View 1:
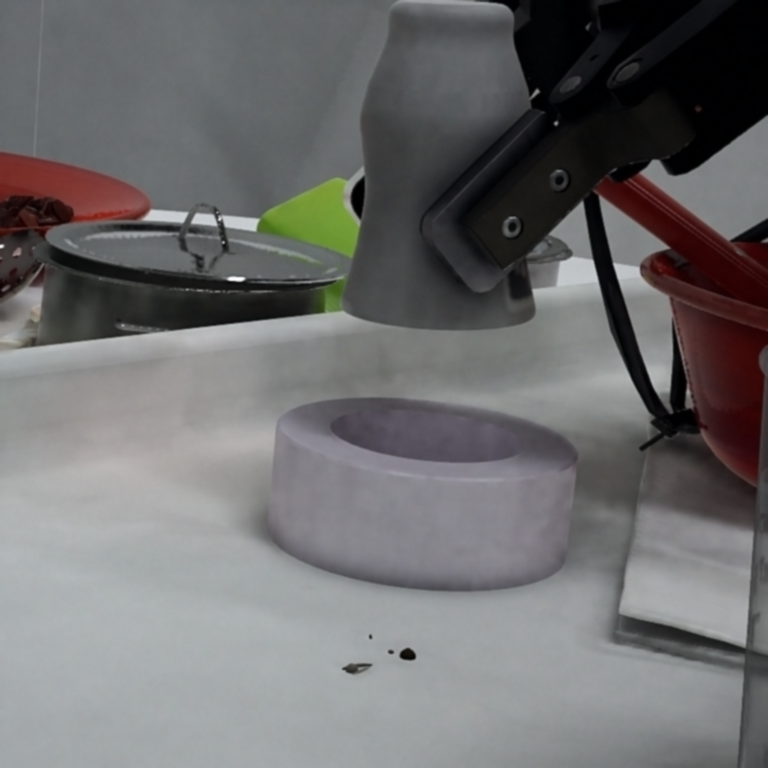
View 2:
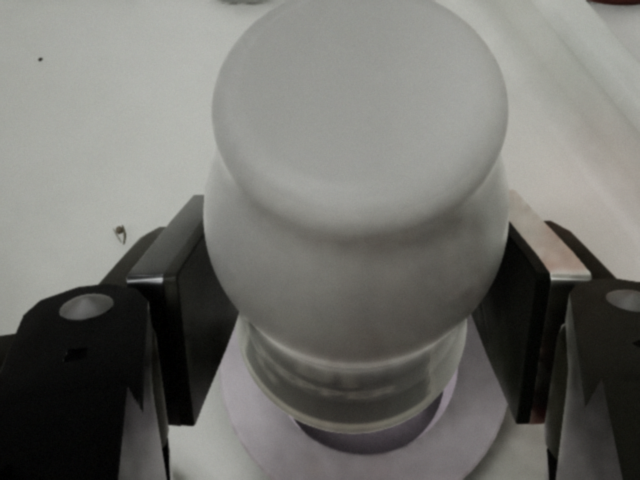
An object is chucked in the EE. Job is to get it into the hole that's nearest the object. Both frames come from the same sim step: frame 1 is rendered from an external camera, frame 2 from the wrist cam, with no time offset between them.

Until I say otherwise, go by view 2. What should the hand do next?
Swing the object's back end 3.2° down in the image, pivoting on its leading end. Move the object 2.9 mm right and 2.1 mm down in the image. Then push it straight in.
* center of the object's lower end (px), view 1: [437, 310]
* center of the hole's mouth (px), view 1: [427, 435]
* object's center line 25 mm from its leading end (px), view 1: [442, 202]
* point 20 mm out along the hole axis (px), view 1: [436, 352]
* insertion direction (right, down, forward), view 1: [-0.10, 0.97, 0.23]
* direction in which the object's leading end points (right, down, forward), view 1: [-0.04, 0.97, 0.23]
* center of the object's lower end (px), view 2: [350, 314]
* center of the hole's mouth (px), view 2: [362, 354]
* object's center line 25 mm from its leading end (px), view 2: [352, 266]
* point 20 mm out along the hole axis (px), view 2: [364, 336]
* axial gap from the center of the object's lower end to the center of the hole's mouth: 30.5 mm
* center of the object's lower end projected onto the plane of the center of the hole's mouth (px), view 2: [350, 346]
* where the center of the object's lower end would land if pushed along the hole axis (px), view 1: [424, 438]

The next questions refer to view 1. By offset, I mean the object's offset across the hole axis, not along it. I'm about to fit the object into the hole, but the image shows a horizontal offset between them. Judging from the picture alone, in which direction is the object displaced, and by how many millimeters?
Left, 0.7 mm.

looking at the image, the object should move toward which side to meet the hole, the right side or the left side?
the right side
